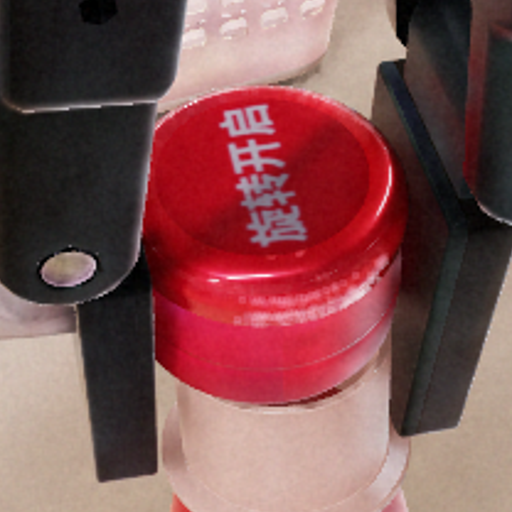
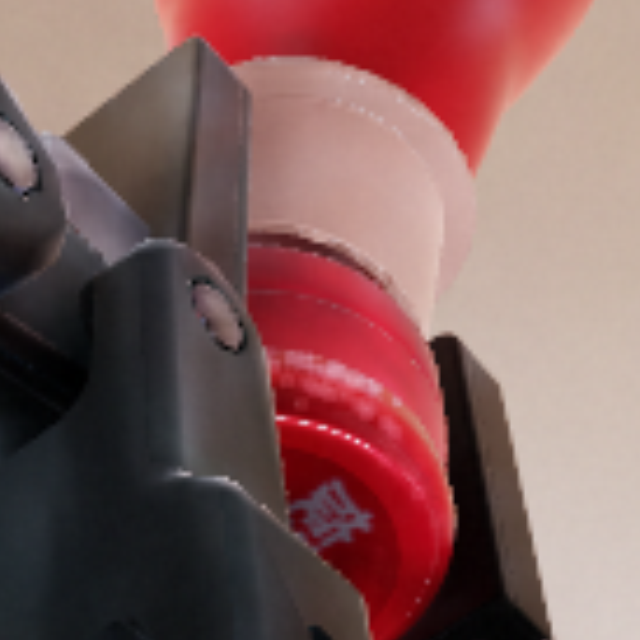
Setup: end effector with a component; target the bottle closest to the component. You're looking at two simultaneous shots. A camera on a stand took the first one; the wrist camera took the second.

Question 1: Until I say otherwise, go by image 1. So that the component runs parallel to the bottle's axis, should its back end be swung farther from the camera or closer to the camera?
farther

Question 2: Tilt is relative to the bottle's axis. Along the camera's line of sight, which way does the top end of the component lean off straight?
Toward the camera

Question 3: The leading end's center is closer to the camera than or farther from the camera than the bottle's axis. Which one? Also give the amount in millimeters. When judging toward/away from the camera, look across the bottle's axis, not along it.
farther, 1.8 mm

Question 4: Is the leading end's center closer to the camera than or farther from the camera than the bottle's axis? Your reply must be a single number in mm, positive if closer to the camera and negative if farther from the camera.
-1.8

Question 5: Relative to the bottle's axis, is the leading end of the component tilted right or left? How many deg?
left, 2°

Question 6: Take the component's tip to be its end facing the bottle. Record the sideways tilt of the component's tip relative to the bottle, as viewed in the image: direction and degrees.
Left, 2°

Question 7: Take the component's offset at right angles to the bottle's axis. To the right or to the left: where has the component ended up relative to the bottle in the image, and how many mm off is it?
To the left, 1.9 mm

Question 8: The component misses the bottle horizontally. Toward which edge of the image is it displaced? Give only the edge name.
left

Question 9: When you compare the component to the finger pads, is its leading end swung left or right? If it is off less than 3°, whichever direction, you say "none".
none
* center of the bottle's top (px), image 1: (279, 330)
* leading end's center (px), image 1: (259, 294)
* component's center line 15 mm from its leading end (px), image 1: (261, 202)
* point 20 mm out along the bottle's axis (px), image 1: (273, 182)
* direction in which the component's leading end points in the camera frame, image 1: [0.09, 0.62, 0.78]
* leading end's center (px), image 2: (255, 400)
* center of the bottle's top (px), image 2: (271, 344)
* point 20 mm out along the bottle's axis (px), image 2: (227, 529)
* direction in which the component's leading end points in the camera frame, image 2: [-0.03, -0.55, 0.84]
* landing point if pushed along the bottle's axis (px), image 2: (262, 368)
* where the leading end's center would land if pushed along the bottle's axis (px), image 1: (261, 320)

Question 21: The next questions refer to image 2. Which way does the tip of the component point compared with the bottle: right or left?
Left

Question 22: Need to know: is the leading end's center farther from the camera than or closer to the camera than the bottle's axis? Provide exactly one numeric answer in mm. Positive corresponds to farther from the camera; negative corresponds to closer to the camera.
2.6

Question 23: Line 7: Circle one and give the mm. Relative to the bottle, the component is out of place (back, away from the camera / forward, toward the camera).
Back, away from the camera, 2.6 mm
